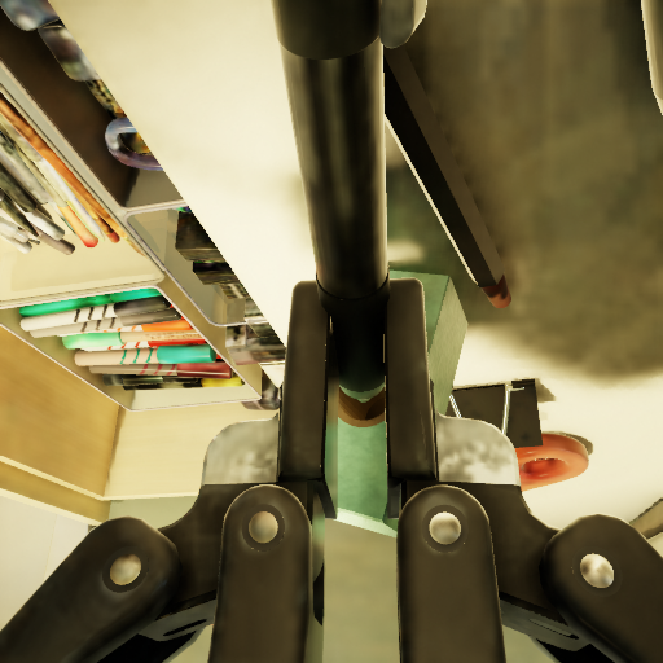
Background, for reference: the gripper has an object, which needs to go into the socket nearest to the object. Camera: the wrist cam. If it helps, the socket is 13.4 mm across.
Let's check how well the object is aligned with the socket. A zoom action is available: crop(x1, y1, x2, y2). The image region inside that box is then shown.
crop(230, 250, 440, 460)
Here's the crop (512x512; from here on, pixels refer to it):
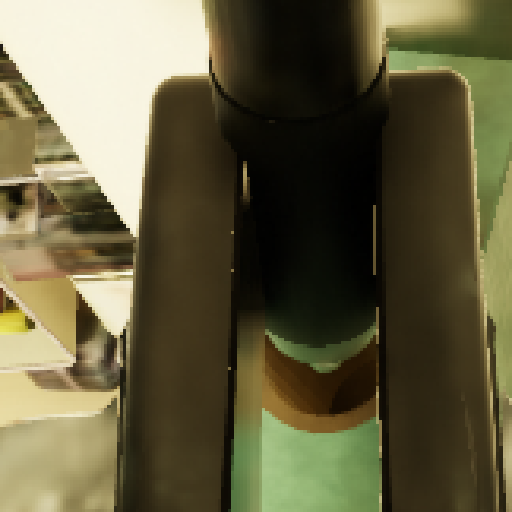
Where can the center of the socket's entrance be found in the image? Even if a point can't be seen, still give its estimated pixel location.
(330,346)
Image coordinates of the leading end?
(325,361)
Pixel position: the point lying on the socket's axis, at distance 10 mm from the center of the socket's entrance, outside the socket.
(296,306)
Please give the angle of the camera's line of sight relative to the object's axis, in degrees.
28
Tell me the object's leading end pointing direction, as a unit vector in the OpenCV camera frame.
[0.09, 0.56, 0.82]
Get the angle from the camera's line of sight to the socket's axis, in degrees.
27
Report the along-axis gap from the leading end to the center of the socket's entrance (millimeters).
2.7
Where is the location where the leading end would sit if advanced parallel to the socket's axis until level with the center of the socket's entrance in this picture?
(334,371)
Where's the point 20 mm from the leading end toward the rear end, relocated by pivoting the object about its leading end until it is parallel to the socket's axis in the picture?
(250,274)
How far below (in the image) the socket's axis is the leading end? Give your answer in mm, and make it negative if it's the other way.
+2.5
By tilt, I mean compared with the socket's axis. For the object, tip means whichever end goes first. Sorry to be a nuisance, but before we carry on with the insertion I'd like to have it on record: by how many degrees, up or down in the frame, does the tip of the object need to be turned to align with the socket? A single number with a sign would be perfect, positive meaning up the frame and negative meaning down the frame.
+7°
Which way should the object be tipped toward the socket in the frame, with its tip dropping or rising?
rising
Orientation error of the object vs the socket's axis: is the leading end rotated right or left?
left
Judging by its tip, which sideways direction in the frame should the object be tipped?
Right
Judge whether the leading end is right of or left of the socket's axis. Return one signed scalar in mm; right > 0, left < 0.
+0.3
